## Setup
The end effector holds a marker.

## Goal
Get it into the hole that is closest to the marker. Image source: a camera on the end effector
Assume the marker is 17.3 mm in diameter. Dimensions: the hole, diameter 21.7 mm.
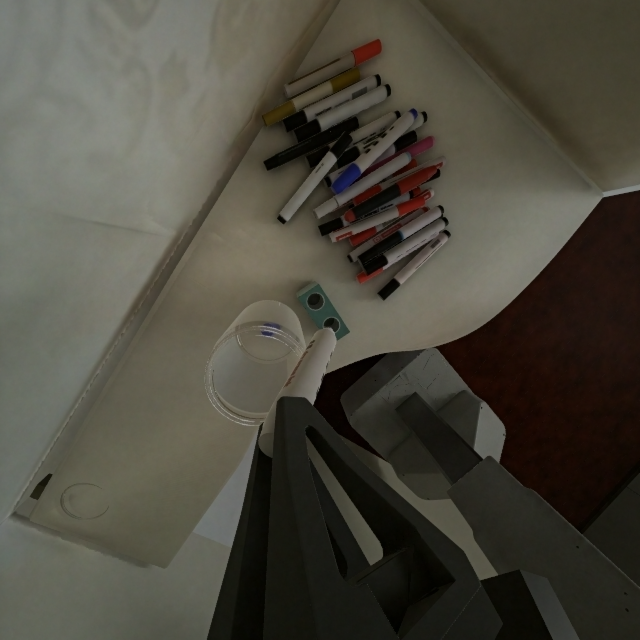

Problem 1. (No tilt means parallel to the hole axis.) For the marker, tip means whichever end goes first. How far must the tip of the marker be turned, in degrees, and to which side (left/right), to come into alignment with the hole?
19 degrees, left
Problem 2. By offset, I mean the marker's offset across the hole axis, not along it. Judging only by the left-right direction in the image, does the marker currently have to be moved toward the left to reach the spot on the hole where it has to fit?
No
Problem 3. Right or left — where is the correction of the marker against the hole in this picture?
Right
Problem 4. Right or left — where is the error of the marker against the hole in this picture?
Left
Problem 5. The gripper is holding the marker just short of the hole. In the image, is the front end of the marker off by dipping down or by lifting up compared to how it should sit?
up
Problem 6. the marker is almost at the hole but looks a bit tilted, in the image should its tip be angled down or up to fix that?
its tip should be angled down.
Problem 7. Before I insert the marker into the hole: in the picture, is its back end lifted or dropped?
Dropped
